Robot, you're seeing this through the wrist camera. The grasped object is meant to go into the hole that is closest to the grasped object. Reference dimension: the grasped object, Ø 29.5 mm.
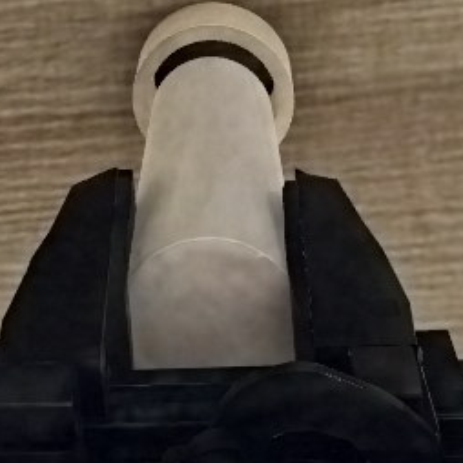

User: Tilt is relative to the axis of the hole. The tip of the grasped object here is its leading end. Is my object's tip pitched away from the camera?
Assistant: Yes.
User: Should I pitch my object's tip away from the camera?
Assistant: No.
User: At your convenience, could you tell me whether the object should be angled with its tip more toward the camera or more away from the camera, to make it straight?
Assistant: Toward
